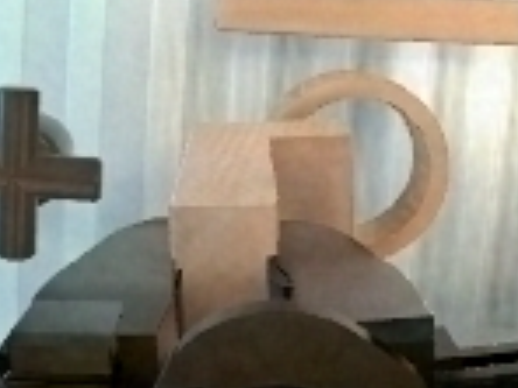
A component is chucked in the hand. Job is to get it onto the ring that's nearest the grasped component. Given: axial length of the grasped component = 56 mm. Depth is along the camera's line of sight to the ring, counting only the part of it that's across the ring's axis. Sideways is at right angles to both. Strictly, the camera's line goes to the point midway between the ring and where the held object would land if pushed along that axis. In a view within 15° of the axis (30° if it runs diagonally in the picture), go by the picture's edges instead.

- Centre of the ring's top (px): (356, 173)
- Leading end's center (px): (270, 189)
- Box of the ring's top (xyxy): [258, 76, 450, 265]
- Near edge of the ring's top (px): (306, 91)
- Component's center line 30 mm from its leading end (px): (275, 238)
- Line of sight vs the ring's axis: 17.2°
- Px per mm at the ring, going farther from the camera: 4.6
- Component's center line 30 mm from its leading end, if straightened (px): (287, 233)
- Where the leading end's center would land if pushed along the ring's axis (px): (269, 187)
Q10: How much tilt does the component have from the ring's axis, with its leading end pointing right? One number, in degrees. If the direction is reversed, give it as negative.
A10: 3.9
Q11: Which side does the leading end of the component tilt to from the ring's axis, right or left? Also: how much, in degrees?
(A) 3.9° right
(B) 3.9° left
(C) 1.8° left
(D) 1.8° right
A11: A
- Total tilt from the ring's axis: 3.9°
